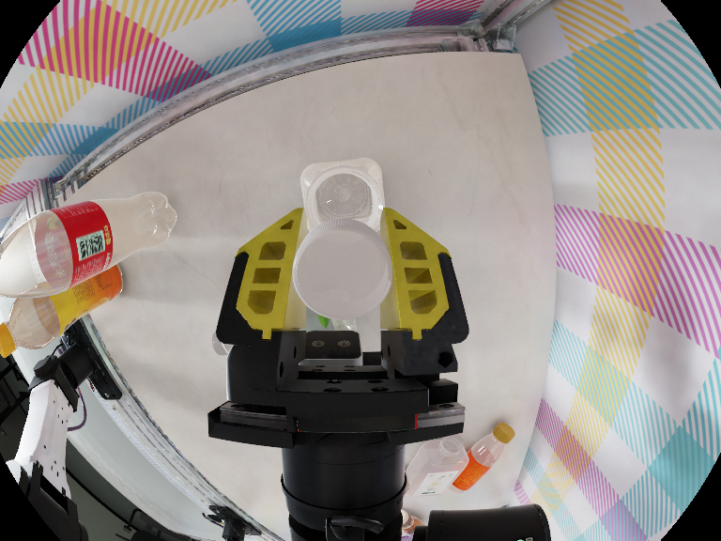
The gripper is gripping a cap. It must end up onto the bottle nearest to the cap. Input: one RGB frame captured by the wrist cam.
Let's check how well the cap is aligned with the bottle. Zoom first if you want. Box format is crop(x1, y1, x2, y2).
crop(220, 90, 460, 330)
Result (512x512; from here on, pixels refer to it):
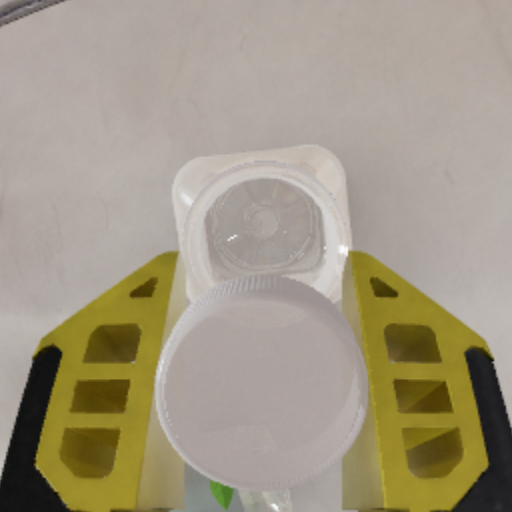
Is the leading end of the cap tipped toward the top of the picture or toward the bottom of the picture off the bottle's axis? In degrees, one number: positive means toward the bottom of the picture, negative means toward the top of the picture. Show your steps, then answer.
Leading end at (262, 371)
10 mm back along its center line: (261, 388)
If it were straight, that would be at (262, 386)
The difference has a component of 2.1 px toward the bottom of the picture
At about 5.03 px/mm, that's 2.1 / 5.03 = 0.4 mm
Its back end leans asin(0.4 / 10) = 2° that way, so its leading end points toward the top of the picture
So: -2
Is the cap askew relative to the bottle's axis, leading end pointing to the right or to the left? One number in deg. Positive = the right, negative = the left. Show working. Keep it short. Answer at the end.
Leading end at (262, 371)
10 mm back along its center line: (261, 388)
If it were straight, that would be at (262, 386)
The difference has a component of 0.7 px to the left
At about 5.27 px/mm, that's 0.7 / 5.27 = 0.1 mm
Its back end leans asin(0.1 / 10) = 1° that way, so its leading end points to the right
So: 1
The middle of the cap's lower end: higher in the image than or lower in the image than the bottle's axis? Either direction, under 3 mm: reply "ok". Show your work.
Leading end at (262, 371), bottle at (264, 248)
Gap along the axis ≈ 12.1 mm
Pushed straight on, it lands at (262, 356)
Its miss has a component of 107.4 px toward the bottom of the picture
Scale that way ≈ 4.48 px/mm
Offset = 107.4 / 4.48 = 24.0 mm
So: lower
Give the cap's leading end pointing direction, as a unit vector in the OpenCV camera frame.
[-0.05, -0.35, 0.94]
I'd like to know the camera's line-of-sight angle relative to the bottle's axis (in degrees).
5°
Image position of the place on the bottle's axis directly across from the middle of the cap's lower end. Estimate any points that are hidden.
(264, 253)
